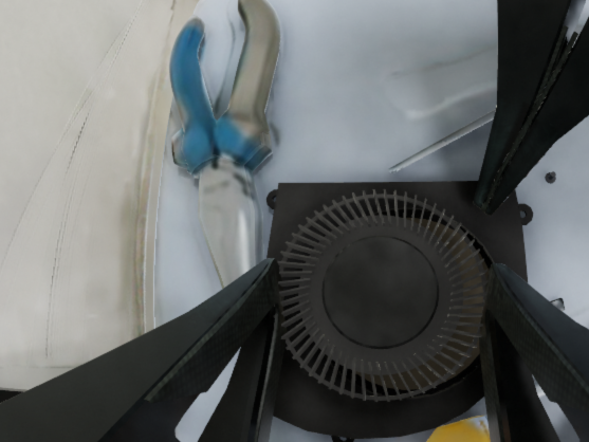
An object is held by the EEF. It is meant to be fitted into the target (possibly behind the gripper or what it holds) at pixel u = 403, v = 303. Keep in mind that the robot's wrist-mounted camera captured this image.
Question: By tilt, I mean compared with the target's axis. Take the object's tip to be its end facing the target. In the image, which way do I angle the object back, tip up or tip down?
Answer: Tip up
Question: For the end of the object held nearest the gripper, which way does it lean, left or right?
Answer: right
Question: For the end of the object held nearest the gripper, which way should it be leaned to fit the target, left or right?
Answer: left
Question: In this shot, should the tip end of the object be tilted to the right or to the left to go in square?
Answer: It should be tilted to the right.
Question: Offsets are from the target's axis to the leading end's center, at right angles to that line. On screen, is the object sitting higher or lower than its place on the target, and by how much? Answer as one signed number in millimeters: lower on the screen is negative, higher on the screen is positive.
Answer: +2.4 mm
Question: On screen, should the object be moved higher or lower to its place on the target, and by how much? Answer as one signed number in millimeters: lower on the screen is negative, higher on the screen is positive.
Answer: -2.4 mm
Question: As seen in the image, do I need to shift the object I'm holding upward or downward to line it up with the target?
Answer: downward
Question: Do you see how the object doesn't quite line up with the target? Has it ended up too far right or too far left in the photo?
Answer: It's ended up too far left.
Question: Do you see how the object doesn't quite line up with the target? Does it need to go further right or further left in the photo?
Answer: It needs to go further right.
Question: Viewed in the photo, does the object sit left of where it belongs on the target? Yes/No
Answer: Yes
